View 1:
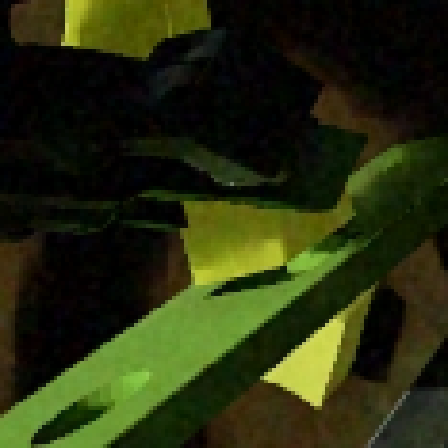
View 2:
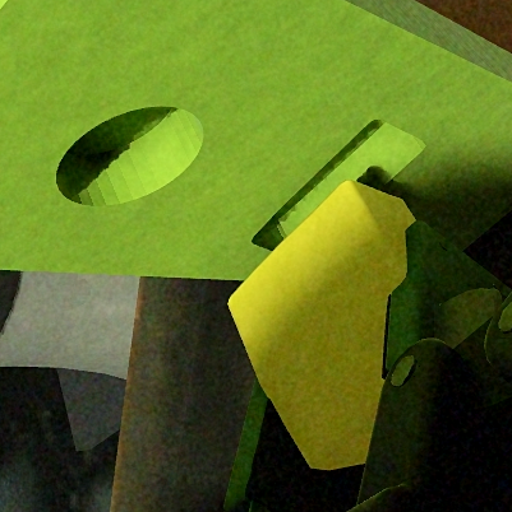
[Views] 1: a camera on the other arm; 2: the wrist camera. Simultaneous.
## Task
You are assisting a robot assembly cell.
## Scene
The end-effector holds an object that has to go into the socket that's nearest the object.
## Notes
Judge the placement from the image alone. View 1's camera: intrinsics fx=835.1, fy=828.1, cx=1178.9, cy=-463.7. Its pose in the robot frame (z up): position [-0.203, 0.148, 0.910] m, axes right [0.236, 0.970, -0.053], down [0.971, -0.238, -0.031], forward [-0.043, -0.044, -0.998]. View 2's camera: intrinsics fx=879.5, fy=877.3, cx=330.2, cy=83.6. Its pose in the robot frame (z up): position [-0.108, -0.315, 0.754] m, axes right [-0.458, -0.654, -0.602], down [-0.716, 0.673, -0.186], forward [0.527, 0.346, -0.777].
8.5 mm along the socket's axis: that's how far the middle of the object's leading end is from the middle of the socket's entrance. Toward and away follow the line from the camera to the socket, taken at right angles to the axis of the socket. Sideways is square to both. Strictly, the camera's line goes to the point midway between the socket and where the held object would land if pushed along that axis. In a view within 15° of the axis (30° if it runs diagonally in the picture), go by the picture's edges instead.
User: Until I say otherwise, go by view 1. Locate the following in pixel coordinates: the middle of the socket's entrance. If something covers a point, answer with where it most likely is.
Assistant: [287, 262]

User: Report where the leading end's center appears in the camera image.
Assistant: [279, 251]

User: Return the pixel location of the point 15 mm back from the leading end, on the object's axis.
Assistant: [268, 210]

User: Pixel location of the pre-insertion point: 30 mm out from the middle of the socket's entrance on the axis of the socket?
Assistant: [272, 180]

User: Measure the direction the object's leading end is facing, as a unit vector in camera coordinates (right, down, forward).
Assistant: [0.27, 0.96, 0.00]

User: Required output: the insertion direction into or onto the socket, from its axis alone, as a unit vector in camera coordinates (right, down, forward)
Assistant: [0.24, 0.97, -0.04]

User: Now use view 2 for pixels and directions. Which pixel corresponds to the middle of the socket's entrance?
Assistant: [335, 195]

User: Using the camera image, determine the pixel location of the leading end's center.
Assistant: [309, 251]

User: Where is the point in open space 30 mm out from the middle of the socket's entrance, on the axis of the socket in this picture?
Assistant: [413, 328]

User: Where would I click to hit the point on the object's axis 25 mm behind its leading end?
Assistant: [374, 368]

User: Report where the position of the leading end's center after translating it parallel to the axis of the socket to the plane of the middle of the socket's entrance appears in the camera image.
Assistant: [289, 214]

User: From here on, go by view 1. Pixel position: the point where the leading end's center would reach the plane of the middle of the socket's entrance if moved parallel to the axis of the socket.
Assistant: [284, 275]

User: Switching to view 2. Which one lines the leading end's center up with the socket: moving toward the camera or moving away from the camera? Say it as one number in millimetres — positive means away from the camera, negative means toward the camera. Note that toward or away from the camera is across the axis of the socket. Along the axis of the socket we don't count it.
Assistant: 2.5

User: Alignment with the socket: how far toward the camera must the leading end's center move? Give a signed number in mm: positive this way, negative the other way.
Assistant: -2.5

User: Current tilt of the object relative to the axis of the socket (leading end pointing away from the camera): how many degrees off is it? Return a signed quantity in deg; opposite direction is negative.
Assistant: 3

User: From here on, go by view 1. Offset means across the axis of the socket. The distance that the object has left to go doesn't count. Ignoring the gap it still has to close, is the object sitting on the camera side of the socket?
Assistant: Yes

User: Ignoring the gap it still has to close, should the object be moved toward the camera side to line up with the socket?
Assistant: No

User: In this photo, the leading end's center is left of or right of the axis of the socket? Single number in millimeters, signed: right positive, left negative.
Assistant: -1.4

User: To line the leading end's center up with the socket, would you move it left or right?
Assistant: right
